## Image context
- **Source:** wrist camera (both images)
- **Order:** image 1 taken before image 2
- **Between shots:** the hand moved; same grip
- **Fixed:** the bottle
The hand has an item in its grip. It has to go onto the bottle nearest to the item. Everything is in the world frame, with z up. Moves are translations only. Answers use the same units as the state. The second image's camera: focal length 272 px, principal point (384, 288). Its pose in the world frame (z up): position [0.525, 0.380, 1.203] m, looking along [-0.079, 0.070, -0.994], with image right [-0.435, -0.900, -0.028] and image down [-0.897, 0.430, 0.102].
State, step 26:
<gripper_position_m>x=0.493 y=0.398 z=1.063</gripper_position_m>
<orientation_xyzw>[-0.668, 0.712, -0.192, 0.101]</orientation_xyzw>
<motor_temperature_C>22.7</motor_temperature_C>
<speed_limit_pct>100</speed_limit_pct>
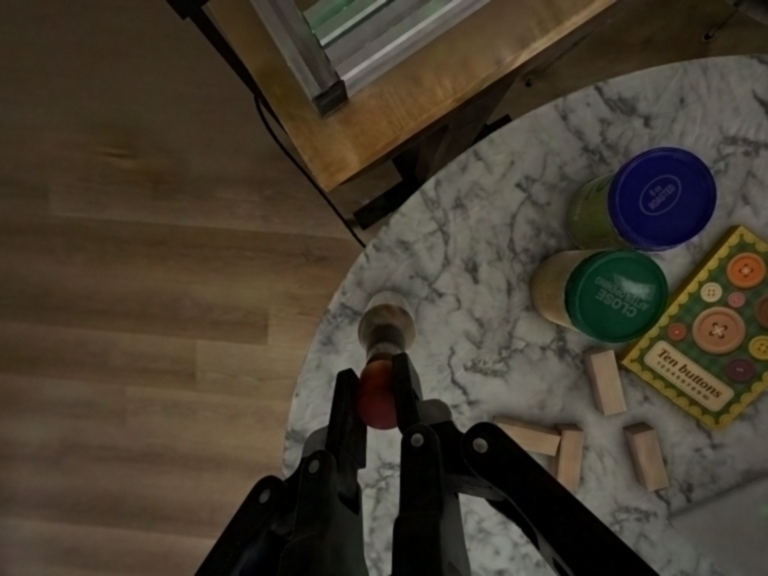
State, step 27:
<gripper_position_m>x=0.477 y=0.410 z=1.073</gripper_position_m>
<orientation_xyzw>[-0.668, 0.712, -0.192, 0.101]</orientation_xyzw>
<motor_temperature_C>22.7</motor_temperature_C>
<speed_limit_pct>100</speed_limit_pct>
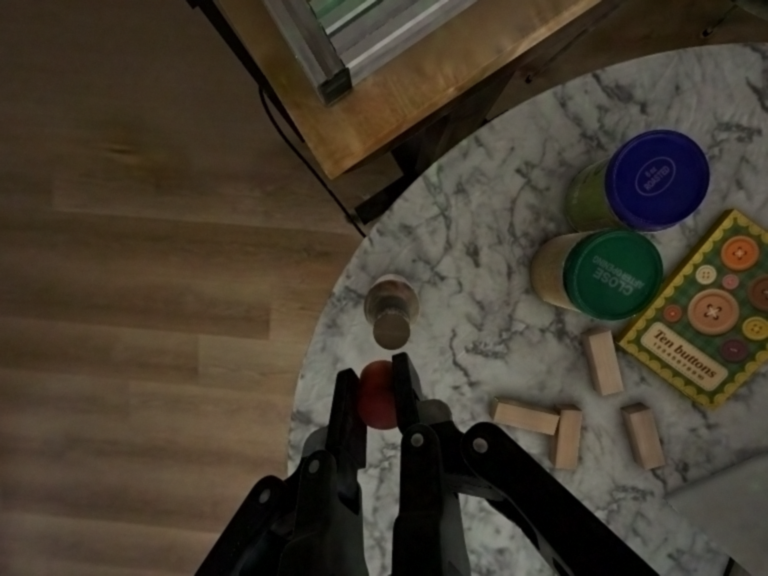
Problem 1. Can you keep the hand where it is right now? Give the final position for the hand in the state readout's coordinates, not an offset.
x=0.477 y=0.410 z=1.073
